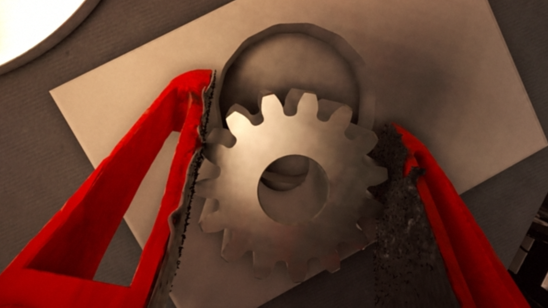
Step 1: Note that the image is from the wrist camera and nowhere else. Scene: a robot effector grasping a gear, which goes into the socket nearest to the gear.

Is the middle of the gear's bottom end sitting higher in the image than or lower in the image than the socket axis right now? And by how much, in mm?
Lower, 17 mm

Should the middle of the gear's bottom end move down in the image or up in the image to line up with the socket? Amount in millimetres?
Up, 17 mm

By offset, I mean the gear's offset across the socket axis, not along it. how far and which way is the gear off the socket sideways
4 mm left

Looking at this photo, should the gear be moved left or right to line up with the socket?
It should be moved right.

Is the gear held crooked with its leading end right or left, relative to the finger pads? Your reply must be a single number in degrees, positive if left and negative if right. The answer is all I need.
-1

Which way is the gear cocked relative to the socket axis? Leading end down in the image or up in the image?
Up

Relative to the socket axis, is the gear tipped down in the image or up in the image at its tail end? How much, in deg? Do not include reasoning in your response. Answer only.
Down, 4°
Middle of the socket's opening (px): (297, 104)
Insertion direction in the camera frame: [-0.12, -0.07, 0.99]
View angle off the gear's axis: 13°

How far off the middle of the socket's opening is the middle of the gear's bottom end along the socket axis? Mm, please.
Can't tell exactly from nearly end-on: about 0 to 12 mm. A side view would settle it.
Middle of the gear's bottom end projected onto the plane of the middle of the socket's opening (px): (282, 164)
